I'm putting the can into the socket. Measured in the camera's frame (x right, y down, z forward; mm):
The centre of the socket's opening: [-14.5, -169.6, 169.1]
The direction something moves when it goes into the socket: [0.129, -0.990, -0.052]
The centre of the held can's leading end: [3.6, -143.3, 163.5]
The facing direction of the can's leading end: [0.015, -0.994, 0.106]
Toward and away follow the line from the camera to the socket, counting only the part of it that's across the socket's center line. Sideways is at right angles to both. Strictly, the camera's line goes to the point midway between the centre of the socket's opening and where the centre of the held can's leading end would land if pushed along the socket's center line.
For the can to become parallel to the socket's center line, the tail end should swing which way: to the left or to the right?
left
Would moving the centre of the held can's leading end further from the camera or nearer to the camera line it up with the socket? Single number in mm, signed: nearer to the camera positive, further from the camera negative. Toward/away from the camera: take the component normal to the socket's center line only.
-9.8
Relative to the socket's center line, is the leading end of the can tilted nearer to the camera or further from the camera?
further
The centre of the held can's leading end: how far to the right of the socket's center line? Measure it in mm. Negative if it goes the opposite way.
20.2
